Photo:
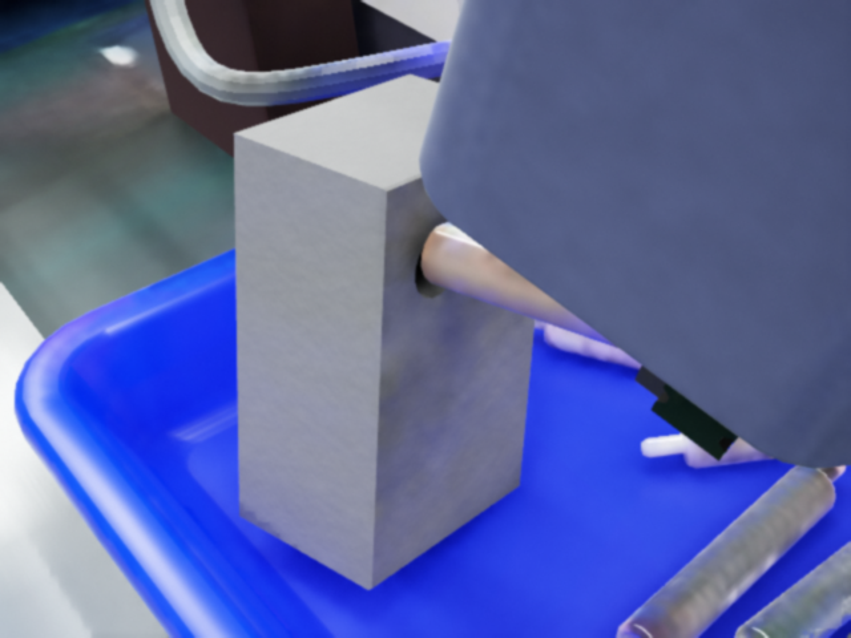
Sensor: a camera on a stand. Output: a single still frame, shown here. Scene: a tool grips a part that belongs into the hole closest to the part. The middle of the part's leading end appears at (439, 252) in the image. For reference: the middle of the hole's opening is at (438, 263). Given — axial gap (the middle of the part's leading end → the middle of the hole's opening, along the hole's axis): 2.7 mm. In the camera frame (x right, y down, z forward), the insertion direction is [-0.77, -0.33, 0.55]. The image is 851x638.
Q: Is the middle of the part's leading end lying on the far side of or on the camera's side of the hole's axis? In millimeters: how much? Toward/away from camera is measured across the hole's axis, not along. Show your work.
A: Leading end at (439, 252), hole at (438, 263)
Gap along the axis ≈ 2.7 mm
Pushed straight in, it lands at (426, 247)
Its miss has a component of 17.1 px towards the camera
Scale that way ≈ 3.25 px/mm
Offset = 17.1 / 3.25 = 5.3 mm
Answer: Camera's side, 5.3 mm
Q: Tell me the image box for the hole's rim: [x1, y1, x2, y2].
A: [414, 228, 461, 298]
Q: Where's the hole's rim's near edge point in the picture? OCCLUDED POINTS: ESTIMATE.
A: (419, 255)
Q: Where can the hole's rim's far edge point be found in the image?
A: (457, 270)
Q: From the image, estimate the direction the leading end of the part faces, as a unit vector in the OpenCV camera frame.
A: [-0.79, -0.29, 0.54]
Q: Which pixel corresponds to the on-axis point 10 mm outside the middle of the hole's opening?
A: (484, 281)
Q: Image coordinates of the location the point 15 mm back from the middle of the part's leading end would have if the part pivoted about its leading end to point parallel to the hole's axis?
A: (510, 280)
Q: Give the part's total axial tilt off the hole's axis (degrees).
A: 3 degrees
